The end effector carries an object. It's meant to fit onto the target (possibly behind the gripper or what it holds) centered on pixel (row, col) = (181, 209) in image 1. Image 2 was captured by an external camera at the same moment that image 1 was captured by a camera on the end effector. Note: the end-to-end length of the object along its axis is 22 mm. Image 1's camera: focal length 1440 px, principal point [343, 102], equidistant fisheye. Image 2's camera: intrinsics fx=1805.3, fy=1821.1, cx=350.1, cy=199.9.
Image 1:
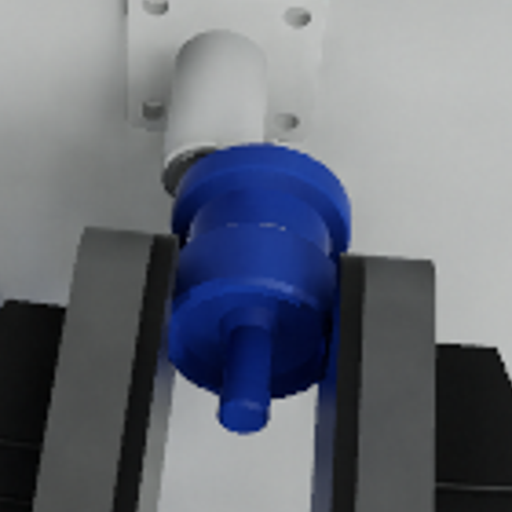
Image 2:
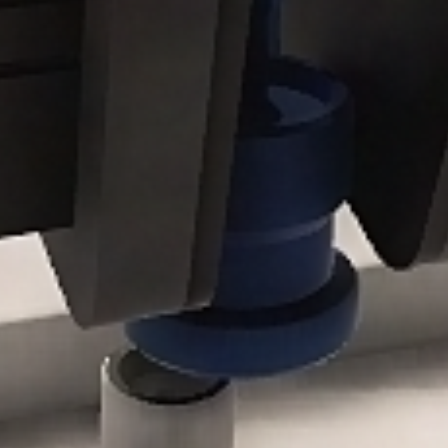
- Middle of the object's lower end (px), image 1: [262, 209]
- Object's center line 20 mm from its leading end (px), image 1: [245, 394]
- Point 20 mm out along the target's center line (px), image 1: [191, 374]
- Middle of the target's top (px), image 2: [169, 368]
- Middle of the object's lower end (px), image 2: [240, 323]
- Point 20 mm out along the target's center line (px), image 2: [180, 67]
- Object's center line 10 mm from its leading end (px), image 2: [240, 172]
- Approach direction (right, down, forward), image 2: [-0.08, 0.88, 0.47]
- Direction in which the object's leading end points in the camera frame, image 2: [-0.02, 0.91, 0.41]
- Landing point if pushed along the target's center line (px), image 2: [238, 358]
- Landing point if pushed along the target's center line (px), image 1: [263, 186]
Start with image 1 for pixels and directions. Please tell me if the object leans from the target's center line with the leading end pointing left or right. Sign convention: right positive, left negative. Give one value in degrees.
1
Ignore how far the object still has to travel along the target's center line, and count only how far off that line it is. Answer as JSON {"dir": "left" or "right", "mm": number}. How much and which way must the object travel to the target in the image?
{"dir": "left", "mm": 4.4}
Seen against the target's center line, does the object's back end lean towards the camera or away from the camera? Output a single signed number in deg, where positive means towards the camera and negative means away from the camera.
5
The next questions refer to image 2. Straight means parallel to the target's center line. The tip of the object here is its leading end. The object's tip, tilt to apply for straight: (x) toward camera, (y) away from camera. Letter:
y
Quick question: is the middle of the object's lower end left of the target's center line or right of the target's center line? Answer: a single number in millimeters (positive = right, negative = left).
4.2
